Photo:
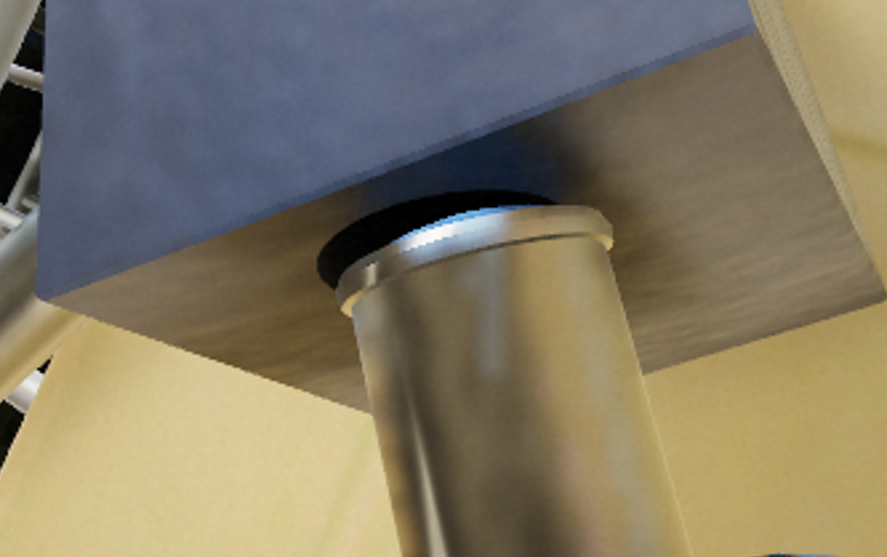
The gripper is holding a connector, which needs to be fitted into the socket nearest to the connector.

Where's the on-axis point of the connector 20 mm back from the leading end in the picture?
(525, 466)

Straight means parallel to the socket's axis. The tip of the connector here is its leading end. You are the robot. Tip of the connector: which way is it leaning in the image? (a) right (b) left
b

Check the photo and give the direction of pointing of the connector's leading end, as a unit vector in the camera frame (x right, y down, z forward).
[-0.25, -0.92, 0.31]

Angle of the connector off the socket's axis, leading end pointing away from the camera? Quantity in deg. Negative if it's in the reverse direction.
-11

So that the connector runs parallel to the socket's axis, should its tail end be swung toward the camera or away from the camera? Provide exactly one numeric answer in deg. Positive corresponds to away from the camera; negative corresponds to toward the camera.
-11

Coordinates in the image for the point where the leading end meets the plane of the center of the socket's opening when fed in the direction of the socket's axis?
(462, 203)

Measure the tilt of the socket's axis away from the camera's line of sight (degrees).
67 degrees

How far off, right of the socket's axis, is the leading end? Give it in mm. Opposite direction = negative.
1.8

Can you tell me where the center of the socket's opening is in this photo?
(449, 251)

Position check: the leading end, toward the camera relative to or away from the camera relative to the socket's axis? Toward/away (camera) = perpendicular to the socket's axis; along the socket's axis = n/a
Toward

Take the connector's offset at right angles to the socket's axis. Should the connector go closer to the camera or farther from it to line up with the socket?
Farther

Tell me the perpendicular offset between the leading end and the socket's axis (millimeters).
9.7 mm
